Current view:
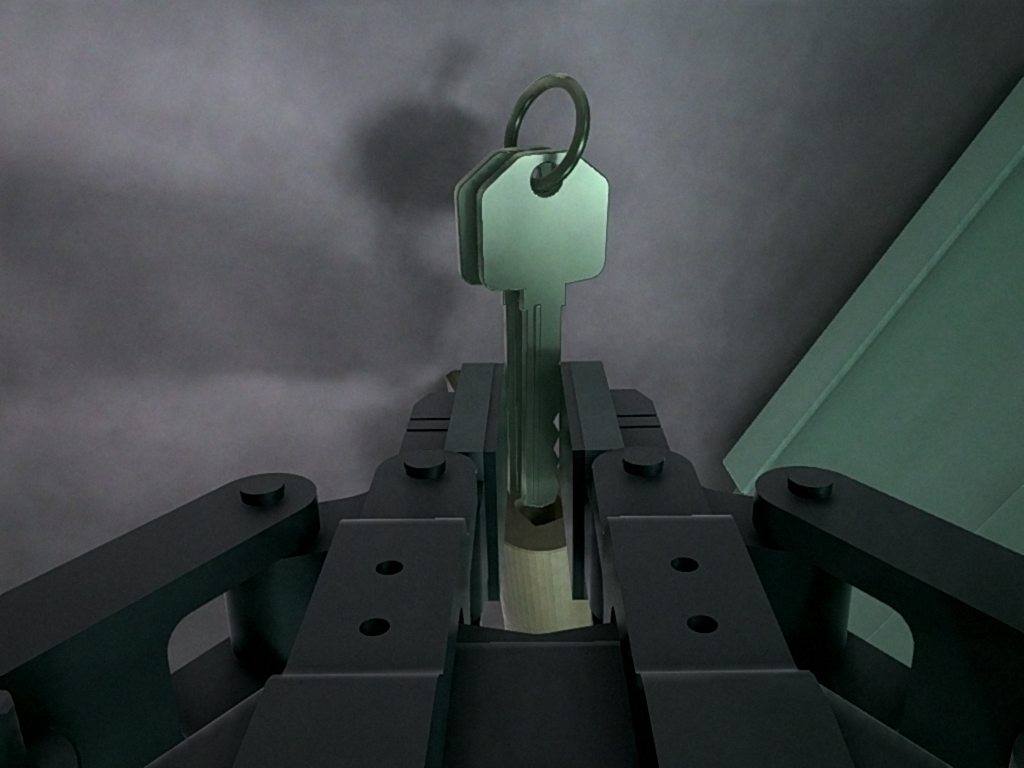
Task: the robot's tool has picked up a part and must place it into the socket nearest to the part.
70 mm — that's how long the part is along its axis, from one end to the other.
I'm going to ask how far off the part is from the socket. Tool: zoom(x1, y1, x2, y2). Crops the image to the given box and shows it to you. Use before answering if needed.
zoom(430, 300, 690, 560)
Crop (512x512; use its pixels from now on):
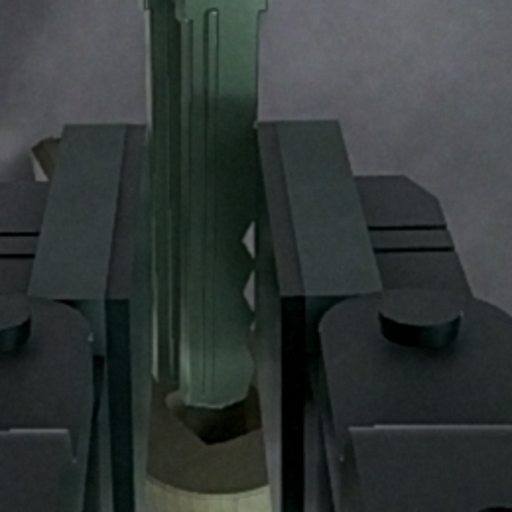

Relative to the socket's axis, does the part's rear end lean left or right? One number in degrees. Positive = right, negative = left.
5.1

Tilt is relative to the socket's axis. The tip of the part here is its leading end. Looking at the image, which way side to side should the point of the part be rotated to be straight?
Right

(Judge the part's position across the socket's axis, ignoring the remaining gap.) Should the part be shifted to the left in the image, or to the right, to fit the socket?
It should be shifted to the right.

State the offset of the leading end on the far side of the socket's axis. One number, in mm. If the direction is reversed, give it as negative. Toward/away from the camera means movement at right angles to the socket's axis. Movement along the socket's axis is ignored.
0.2

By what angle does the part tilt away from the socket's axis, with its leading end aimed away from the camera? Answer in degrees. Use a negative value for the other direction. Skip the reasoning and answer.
-15.7

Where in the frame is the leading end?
[199, 392]

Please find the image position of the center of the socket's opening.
[222, 407]

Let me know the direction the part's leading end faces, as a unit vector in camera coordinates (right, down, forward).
[0.01, 0.89, 0.45]

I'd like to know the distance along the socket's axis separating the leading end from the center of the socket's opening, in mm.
2.1

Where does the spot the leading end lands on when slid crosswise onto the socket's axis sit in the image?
[220, 392]

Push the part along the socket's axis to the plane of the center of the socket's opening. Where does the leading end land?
[201, 408]
